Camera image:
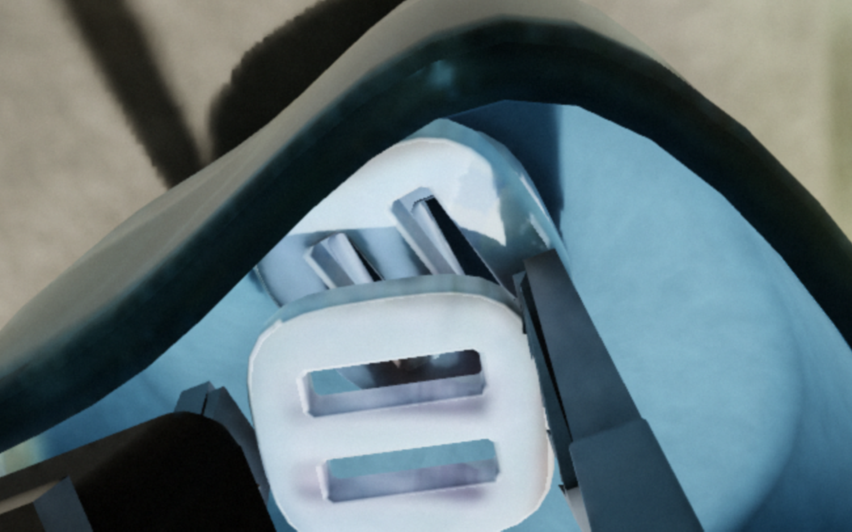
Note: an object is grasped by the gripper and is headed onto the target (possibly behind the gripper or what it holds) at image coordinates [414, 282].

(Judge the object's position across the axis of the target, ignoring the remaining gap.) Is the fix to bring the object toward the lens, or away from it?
Toward the lens, 17.1 mm.
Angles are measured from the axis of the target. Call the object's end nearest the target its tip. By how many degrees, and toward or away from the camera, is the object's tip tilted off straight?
14 degrees, away from the camera.
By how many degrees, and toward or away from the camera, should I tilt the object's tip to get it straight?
14 degrees, toward the camera.
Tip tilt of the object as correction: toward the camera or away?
As correction, the tip should be tilted 14° toward the camera.
